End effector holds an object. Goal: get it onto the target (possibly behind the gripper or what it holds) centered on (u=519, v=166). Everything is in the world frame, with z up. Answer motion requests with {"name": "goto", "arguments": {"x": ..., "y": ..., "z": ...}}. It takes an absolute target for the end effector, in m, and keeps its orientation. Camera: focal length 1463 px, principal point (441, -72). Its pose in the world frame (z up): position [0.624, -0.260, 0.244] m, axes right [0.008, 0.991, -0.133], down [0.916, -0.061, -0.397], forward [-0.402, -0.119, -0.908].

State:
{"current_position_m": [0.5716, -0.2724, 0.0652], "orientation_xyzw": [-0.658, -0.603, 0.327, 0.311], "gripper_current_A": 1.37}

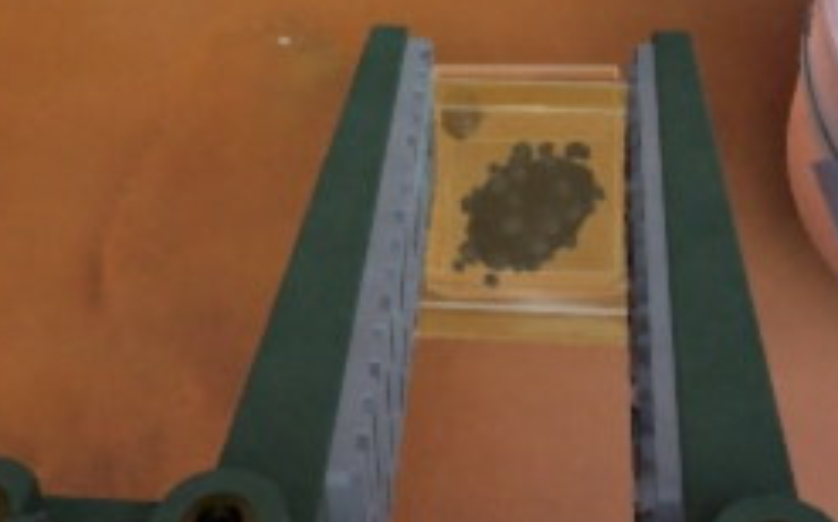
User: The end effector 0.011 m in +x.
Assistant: {"name": "goto", "arguments": {"x": 0.5826, "y": -0.2724, "z": 0.0652}}
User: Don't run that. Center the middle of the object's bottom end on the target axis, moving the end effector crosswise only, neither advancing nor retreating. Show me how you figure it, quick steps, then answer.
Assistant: Now at [0.5716, -0.2724, 0.0652]
Move by [-0.0120, -0.0026, 0.0000]
x: 0.5716 - 0.0120 = 0.5596
y: -0.2724 - 0.0026 = -0.2750
z: 0.0652 + 0.0000 = 0.0652
Answer: {"name": "goto", "arguments": {"x": 0.5596, "y": -0.2750, "z": 0.0652}}
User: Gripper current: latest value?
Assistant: 1.37 A
